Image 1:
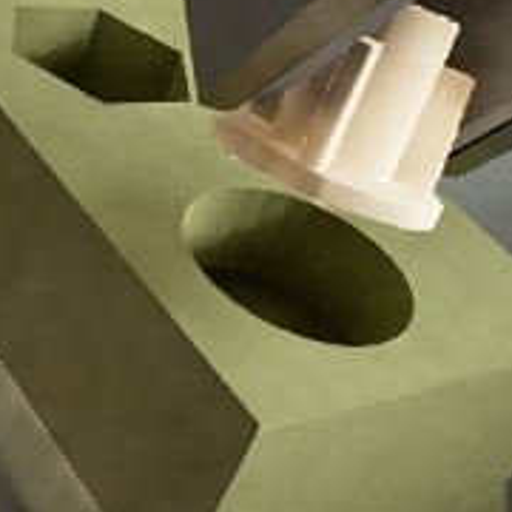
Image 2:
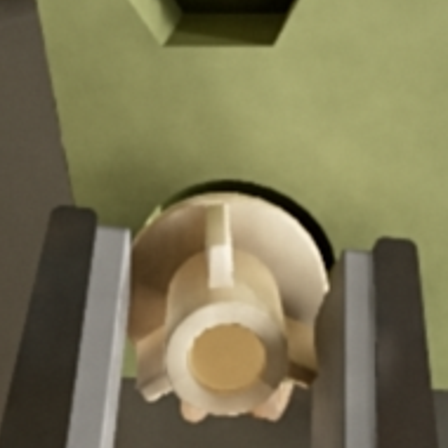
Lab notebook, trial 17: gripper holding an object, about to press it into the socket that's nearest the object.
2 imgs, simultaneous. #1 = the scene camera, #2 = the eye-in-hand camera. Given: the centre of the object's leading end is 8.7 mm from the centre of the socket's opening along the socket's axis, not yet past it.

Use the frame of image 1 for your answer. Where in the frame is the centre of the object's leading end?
(319, 178)
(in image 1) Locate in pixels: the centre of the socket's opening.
(299, 261)
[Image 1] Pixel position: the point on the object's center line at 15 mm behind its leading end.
(382, 34)
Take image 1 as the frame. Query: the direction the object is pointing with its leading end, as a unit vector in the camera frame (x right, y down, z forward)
[-0.37, 0.89, 0.25]
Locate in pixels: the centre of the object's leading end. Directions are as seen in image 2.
(223, 291)
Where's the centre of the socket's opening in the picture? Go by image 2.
(237, 268)
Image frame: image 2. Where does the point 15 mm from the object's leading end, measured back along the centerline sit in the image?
(225, 345)
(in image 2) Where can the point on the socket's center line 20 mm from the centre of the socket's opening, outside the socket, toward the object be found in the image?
(206, 368)
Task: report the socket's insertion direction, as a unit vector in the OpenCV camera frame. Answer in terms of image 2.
[0.11, -0.54, 0.84]
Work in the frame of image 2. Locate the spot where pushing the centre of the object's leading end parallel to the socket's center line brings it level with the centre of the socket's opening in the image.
(235, 252)
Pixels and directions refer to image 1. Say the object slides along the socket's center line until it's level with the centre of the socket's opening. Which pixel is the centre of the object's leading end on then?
(285, 246)
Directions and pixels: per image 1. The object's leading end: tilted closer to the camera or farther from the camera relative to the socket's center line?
Closer
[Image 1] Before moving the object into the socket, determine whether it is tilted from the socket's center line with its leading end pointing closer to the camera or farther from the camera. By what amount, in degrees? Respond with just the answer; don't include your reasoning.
Closer, 17°
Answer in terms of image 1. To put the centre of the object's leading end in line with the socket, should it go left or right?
Right
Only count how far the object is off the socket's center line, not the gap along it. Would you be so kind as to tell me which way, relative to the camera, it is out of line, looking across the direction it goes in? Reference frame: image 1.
Away from the camera
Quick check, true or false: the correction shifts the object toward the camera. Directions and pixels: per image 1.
True
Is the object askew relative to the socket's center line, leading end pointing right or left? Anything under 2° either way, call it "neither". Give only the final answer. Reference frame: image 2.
Left
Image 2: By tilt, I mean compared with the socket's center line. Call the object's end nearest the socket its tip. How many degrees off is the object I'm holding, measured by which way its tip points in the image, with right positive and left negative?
-8°
